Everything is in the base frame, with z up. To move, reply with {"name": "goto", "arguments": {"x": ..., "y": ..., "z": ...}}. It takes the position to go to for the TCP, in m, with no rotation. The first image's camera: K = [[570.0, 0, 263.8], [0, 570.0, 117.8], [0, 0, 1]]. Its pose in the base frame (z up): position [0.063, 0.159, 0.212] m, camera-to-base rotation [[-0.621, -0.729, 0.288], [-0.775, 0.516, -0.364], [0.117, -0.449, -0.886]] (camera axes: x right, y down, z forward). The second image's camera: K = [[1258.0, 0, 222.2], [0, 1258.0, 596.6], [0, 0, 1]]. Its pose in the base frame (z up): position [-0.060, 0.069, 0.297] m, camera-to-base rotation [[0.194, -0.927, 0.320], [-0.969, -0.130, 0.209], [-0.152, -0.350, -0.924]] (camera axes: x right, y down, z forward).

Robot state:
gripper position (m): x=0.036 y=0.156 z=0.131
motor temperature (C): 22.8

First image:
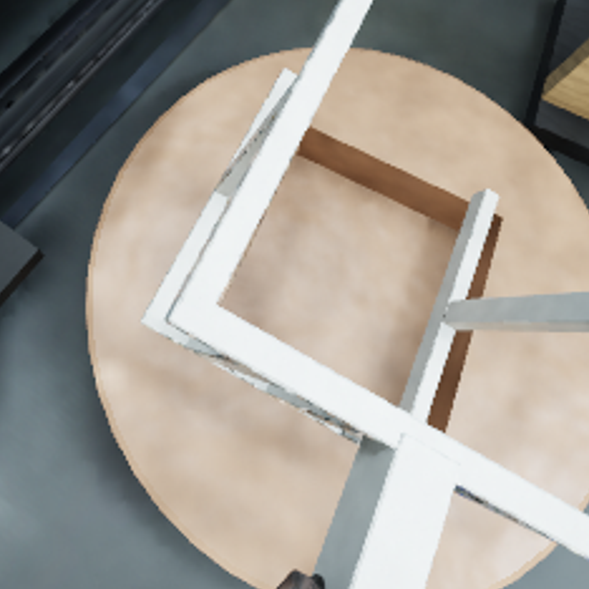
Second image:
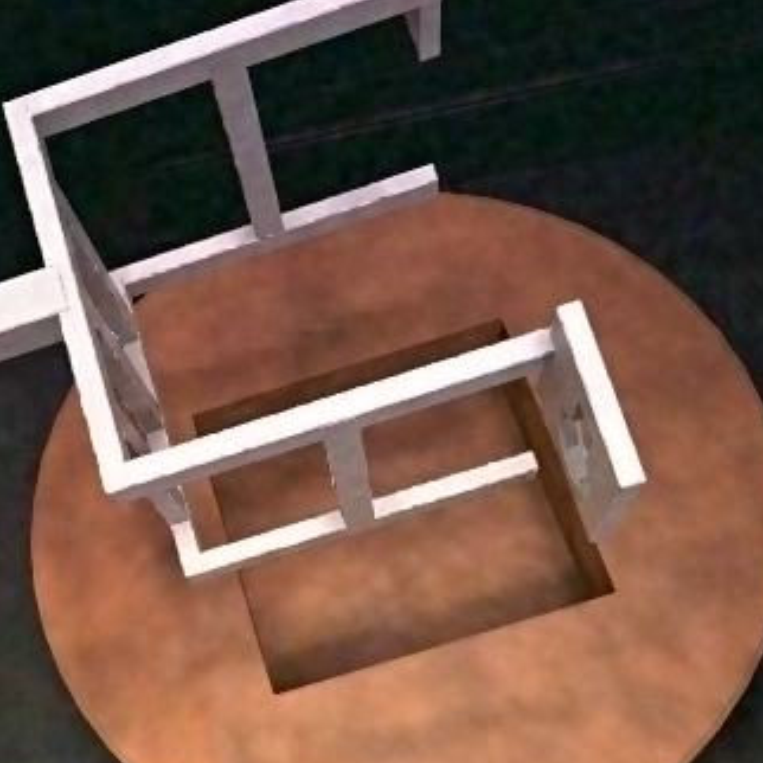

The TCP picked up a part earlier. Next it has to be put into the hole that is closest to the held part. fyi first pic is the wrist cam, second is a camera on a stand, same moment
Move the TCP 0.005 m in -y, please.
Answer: {"name": "goto", "arguments": {"x": 0.036, "y": 0.151, "z": 0.131}}
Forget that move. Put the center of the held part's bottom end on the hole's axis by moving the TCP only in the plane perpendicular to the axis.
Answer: {"name": "goto", "arguments": {"x": 0.027, "y": 0.139, "z": 0.131}}
